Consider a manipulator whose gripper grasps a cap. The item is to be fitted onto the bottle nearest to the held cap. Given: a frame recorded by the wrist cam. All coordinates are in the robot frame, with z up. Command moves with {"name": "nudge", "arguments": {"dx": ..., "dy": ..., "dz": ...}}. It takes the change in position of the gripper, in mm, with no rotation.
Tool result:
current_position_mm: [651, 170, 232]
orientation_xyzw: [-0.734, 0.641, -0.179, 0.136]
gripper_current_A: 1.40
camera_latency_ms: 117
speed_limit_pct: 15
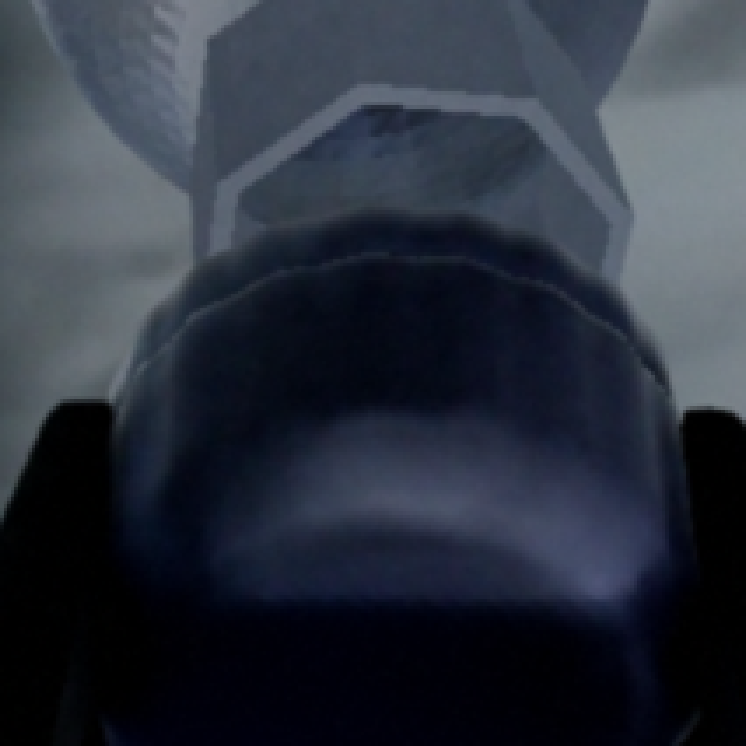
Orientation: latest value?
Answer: [-0.734, 0.641, -0.179, 0.136]
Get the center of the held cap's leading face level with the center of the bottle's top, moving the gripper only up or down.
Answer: {"name": "nudge", "arguments": {"dx": 0, "dy": 0, "dz": -13}}
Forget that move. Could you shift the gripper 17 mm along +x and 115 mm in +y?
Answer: {"name": "nudge", "arguments": {"dx": 17, "dy": 115, "dz": 0}}
